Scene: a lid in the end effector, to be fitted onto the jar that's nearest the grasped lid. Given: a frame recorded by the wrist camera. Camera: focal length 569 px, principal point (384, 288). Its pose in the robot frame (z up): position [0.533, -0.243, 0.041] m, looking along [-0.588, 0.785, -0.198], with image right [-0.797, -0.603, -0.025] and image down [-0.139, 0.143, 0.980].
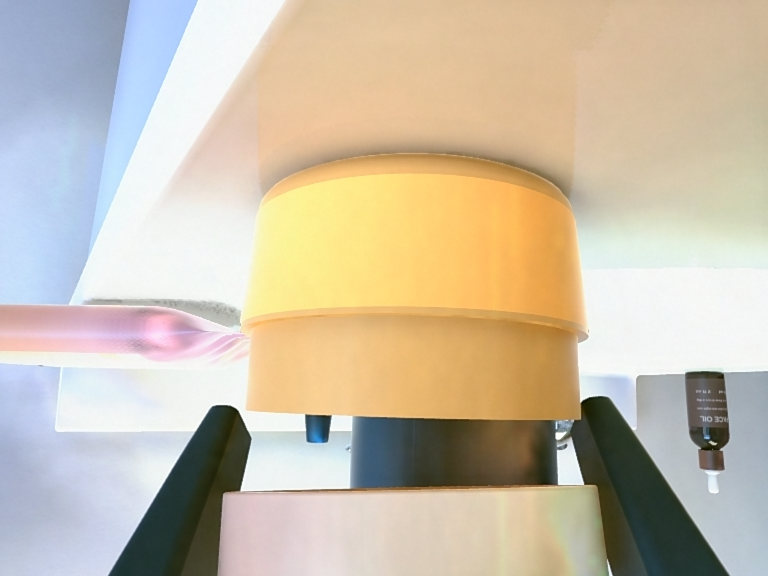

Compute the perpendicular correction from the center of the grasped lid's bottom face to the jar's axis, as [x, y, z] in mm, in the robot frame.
[1.7, -2.3, 0.0]
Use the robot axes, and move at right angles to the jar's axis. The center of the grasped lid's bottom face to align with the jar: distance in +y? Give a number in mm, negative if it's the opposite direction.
-2.3
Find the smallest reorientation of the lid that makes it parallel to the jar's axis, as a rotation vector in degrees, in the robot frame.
[-8, -3, 0]
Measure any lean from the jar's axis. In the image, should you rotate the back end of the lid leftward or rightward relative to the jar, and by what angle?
Leftward, 3°
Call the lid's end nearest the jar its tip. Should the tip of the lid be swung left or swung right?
It should be swung right.
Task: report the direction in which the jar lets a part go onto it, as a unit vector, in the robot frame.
[0.00, 0.00, -1.00]
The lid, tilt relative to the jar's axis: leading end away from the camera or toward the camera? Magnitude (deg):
Away, 7°
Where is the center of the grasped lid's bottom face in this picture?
(408, 488)
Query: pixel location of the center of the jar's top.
(410, 413)
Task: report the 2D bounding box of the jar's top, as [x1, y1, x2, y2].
[245, 409, 581, 420]
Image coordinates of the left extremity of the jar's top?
(249, 409)
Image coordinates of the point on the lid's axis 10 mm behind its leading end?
(409, 542)
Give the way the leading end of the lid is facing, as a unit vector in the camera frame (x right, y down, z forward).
[-0.02, -0.95, 0.33]
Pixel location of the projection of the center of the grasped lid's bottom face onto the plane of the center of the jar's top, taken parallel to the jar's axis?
(409, 413)
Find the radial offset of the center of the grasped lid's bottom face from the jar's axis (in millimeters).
2.9 mm
